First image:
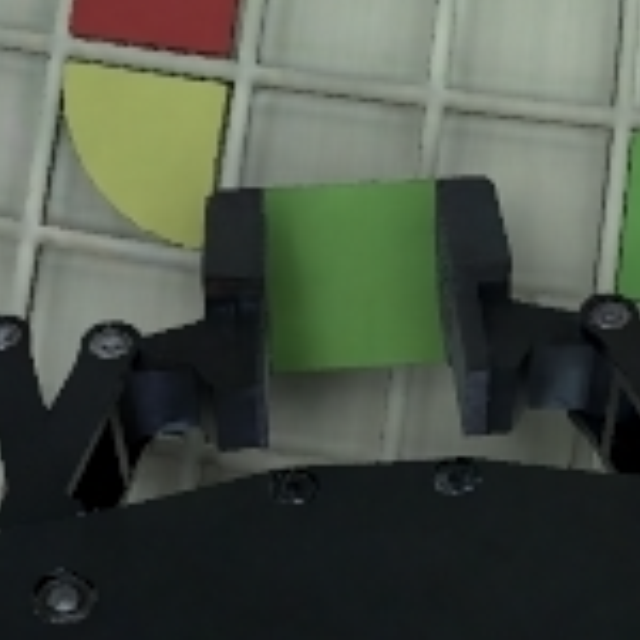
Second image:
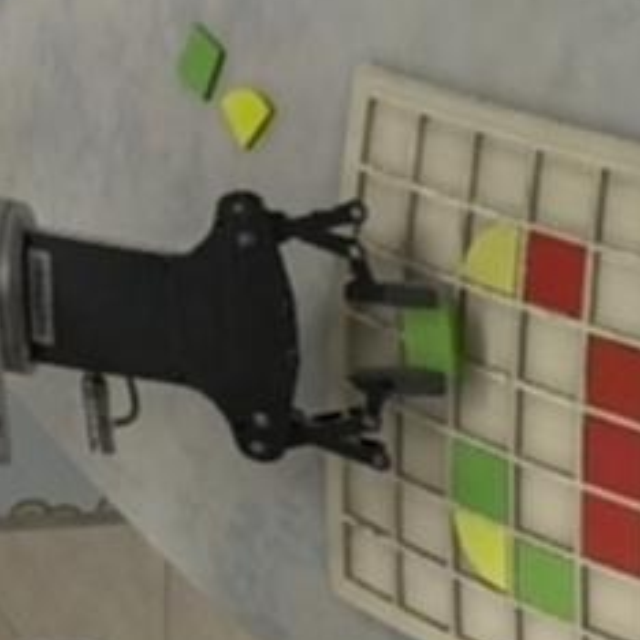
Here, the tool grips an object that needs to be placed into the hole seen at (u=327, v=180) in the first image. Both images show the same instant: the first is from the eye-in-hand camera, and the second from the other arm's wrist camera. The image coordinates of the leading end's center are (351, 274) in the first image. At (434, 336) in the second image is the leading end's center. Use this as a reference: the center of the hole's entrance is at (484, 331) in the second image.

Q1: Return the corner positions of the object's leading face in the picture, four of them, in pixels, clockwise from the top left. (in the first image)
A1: (255, 188), (438, 177), (447, 357), (264, 367)
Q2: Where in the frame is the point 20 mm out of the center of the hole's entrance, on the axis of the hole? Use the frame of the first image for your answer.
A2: (326, 173)
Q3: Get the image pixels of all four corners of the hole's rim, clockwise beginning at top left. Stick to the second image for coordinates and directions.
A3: (459, 286), (515, 306), (511, 378), (455, 355)
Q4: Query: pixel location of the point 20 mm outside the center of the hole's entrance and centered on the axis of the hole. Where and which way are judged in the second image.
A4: (448, 334)
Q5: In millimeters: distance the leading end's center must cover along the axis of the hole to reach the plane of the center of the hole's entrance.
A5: 12.6 mm
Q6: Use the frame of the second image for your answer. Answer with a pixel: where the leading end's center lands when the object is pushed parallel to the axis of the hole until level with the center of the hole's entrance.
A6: (456, 334)
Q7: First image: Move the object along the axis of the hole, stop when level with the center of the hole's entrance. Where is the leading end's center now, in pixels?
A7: (351, 272)
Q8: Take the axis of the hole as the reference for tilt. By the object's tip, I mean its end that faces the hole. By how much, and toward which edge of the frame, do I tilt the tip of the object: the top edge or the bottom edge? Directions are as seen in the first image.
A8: 5.3° toward the bottom edge
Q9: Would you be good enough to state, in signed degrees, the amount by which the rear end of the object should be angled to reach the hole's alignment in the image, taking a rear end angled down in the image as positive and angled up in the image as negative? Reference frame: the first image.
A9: -5.3°
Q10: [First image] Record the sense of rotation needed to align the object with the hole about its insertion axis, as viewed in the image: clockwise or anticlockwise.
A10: clockwise
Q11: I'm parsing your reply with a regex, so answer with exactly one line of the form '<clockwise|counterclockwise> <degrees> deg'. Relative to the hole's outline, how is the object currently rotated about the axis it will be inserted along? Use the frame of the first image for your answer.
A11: counterclockwise 10.6 deg
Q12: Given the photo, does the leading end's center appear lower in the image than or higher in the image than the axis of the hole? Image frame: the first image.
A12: lower
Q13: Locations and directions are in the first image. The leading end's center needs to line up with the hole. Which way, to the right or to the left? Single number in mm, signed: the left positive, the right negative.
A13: 3.5
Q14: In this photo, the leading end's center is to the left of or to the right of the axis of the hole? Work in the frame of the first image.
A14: right
